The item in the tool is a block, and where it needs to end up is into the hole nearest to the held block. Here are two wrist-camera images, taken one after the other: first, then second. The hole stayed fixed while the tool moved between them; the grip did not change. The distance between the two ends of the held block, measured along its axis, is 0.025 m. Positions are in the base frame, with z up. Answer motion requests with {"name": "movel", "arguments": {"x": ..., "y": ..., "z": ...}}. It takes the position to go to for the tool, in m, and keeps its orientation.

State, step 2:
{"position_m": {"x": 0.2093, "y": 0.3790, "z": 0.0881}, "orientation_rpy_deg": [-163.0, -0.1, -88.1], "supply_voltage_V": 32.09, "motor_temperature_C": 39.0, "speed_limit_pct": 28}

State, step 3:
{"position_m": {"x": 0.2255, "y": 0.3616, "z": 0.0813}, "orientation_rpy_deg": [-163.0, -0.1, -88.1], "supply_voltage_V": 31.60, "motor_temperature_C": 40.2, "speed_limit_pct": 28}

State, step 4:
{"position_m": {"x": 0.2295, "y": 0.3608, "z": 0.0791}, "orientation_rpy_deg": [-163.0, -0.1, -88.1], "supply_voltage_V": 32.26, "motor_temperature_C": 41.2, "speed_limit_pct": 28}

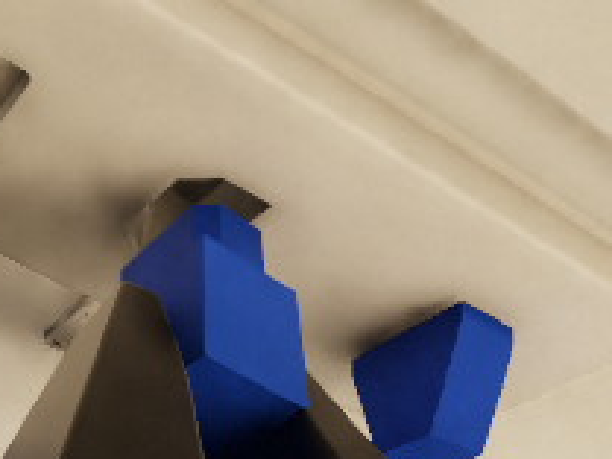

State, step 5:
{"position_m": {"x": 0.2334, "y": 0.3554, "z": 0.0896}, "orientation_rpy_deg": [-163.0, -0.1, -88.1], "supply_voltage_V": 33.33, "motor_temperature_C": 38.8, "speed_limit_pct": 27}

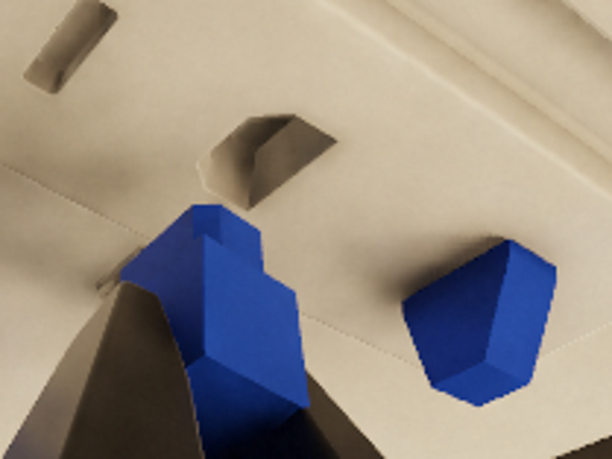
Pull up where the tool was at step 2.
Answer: {"x": 0.2093, "y": 0.3790, "z": 0.0881}
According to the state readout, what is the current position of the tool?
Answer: {"x": 0.2334, "y": 0.3554, "z": 0.0896}
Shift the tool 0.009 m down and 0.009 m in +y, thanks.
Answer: {"name": "movel", "arguments": {"x": 0.2334, "y": 0.3644, "z": 0.0806}}
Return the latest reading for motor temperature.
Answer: 38.8 C
